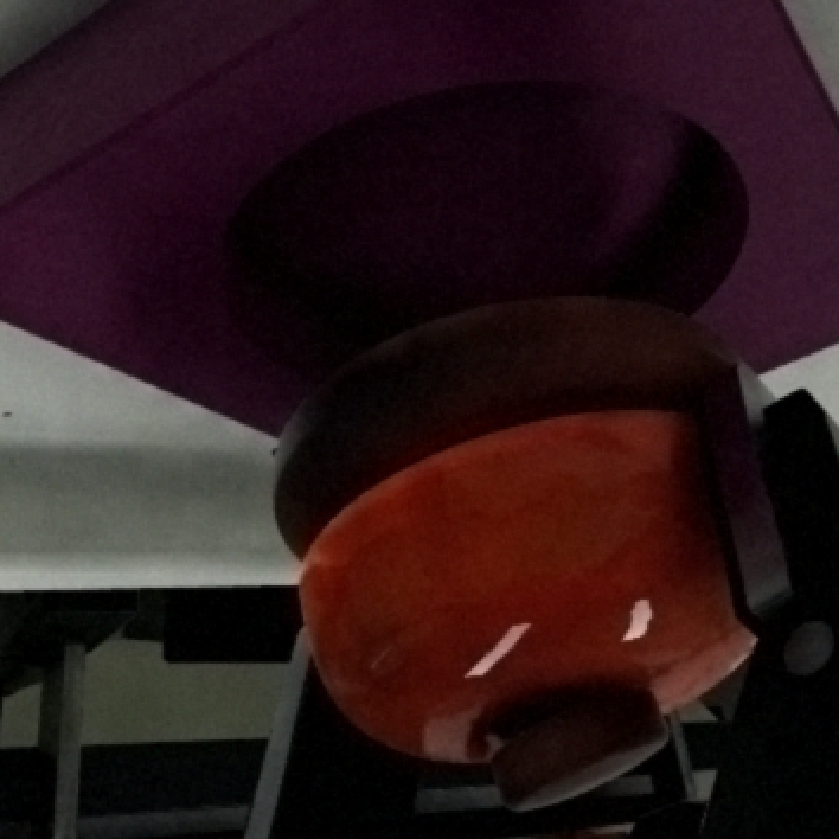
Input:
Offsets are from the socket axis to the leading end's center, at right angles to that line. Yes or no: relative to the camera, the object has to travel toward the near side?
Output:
Yes

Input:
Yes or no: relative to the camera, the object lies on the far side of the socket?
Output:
Yes

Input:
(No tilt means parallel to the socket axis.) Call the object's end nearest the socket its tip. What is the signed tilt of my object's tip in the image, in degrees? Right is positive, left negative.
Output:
-2°

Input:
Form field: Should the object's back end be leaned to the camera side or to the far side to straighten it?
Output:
The back end should be leaned 7° to the far side.

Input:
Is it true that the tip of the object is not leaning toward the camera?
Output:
Yes
